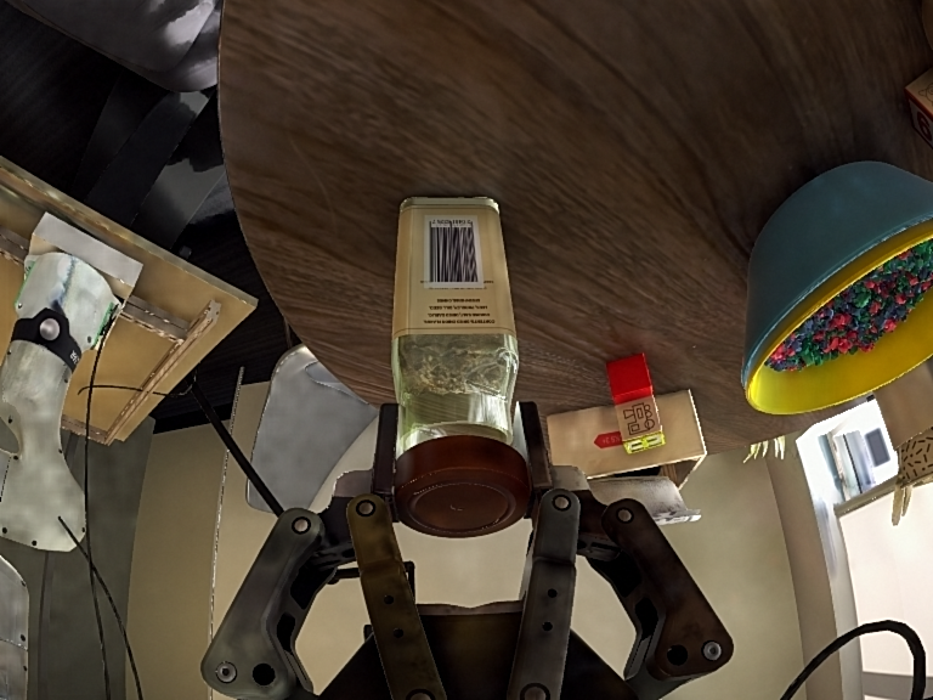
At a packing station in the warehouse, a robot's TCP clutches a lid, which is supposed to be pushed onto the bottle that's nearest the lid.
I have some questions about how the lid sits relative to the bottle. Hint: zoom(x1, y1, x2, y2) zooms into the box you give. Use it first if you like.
zoom(340, 340, 560, 560)
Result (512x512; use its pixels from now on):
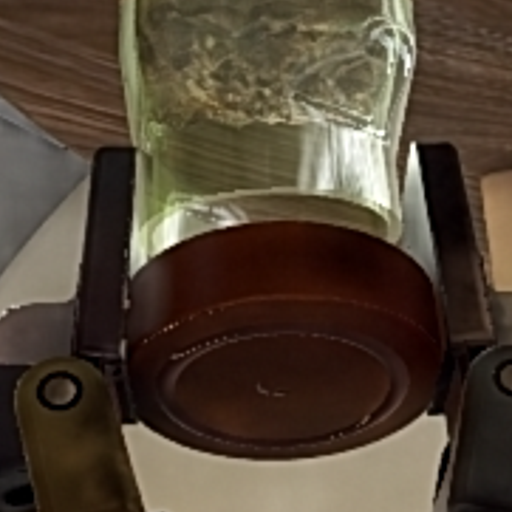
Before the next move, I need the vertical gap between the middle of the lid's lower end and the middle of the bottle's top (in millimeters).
12
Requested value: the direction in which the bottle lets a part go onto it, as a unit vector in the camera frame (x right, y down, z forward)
[-0.05, -0.85, 0.53]
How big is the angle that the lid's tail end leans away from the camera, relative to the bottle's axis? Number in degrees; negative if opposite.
-18
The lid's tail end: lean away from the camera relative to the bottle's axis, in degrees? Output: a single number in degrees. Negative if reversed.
-18
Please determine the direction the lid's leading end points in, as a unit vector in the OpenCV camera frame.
[-0.05, -0.65, 0.76]
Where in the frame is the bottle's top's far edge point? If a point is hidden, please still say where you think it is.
(273, 280)
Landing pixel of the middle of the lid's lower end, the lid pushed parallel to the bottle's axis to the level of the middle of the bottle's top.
(275, 239)
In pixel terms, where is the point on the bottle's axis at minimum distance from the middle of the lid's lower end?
(274, 318)
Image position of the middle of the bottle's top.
(271, 239)
